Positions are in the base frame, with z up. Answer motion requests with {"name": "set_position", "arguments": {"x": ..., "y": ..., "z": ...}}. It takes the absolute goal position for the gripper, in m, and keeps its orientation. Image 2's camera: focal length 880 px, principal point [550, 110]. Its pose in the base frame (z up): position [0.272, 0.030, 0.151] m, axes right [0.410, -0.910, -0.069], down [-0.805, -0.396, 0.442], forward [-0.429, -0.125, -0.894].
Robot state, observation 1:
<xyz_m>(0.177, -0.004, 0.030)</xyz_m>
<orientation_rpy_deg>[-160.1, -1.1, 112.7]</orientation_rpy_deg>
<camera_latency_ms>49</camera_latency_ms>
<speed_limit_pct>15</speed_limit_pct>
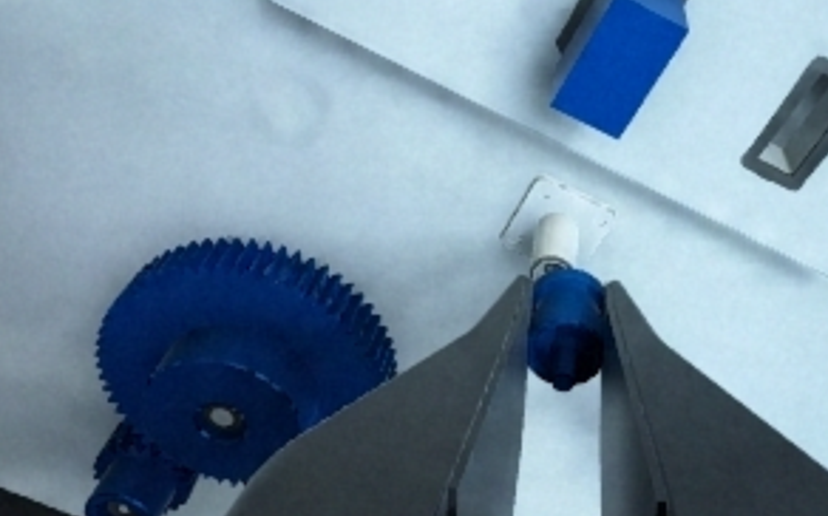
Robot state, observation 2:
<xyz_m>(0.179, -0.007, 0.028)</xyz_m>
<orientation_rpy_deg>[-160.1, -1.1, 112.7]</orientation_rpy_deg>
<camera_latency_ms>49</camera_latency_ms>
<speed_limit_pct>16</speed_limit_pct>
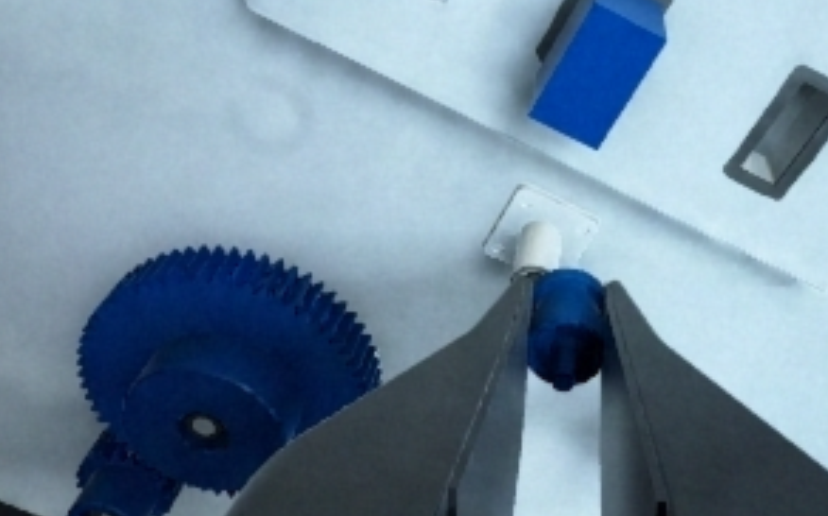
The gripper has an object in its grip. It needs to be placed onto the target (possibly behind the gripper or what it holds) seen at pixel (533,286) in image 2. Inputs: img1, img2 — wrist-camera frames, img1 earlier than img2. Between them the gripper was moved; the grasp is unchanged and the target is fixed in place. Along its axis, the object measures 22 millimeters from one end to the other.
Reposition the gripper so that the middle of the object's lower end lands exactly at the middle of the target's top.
{"name": "set_position", "arguments": {"x": 0.178, "y": 0.000, "z": 0.027}}
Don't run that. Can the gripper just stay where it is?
{"name": "set_position", "arguments": {"x": 0.179, "y": -0.007, "z": 0.028}}
